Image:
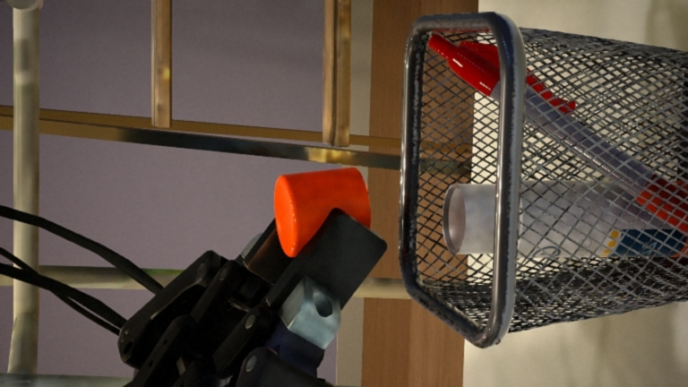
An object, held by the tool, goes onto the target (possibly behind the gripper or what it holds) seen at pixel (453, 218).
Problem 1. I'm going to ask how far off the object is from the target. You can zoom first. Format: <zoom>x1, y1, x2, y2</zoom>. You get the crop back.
<zoom>200, 50, 520, 370</zoom>
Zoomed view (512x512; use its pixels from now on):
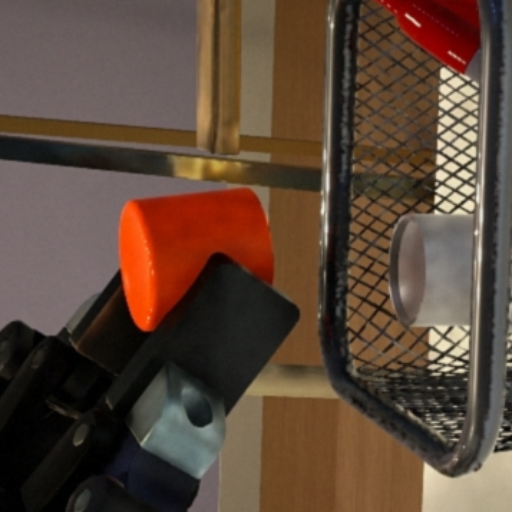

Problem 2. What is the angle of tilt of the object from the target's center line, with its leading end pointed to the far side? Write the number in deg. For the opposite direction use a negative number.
2

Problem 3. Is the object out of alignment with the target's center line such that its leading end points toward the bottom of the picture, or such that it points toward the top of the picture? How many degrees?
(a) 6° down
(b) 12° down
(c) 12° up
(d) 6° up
d

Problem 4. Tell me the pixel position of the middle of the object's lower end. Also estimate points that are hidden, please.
(253, 252)

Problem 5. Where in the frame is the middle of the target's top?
(406, 270)

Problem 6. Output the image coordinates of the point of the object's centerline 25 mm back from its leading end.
(135, 265)

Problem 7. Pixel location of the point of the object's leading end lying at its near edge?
(273, 251)

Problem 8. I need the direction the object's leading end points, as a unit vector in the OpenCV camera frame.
[0.95, -0.10, 0.28]

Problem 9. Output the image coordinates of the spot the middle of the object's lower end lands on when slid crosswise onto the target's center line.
(252, 271)

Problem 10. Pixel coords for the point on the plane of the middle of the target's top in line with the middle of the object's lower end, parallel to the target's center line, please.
(407, 252)

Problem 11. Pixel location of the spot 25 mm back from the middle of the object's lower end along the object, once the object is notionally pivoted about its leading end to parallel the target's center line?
(133, 253)
